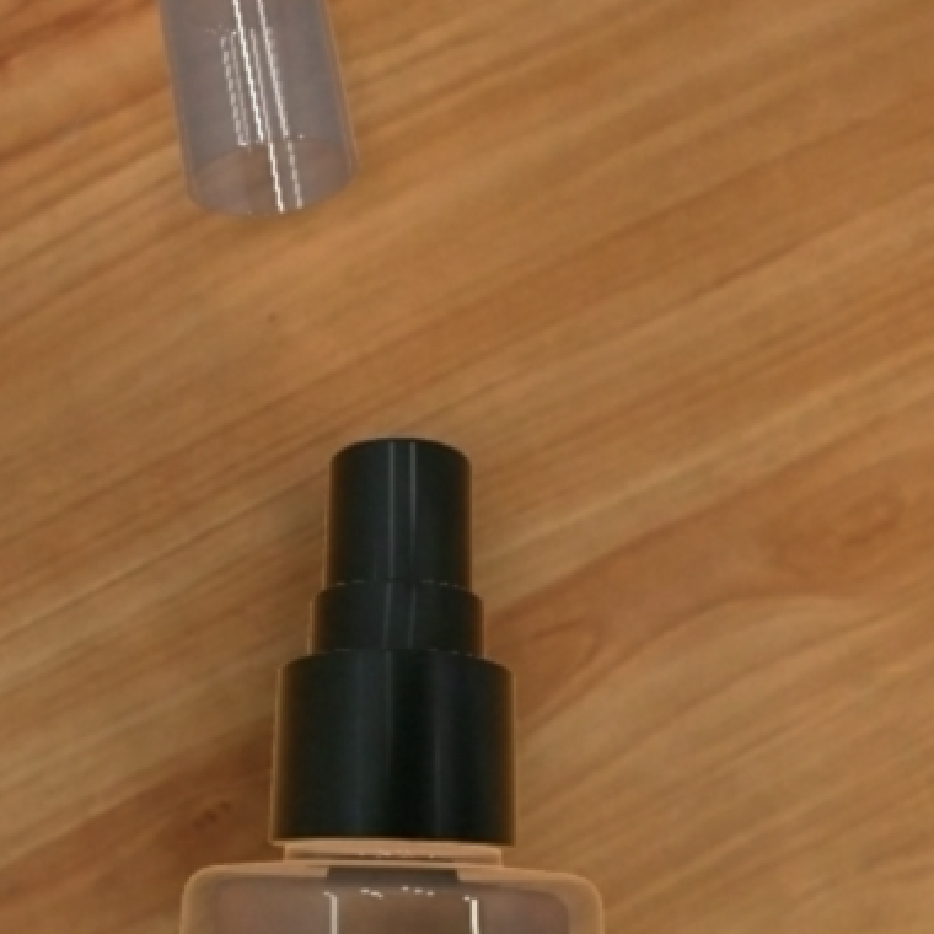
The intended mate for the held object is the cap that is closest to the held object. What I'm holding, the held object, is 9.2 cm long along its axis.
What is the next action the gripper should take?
Swing the held object's back end 11° to the right and 13° away from the viewer, pivoting on its leading end. Shift the held object 8.1 mm to the left and 7.0 mm away from the viewer. Then guide it straight in.
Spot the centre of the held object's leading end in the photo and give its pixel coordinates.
[400, 462]
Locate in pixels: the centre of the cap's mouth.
[272, 180]
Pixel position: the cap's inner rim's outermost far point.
[280, 211]
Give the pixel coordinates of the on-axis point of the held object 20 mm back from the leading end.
[396, 656]
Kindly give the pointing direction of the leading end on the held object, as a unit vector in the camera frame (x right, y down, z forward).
[0.02, -0.94, 0.33]
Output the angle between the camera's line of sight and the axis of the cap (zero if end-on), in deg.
66
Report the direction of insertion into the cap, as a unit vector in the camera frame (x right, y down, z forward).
[-0.18, -0.98, 0.12]
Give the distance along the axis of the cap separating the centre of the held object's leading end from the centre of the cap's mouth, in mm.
34.9
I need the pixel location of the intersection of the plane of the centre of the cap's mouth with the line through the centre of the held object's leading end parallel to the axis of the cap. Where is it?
[341, 138]
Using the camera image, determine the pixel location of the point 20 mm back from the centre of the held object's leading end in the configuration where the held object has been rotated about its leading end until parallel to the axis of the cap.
[436, 658]
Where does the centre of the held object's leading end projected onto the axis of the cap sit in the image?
[326, 486]
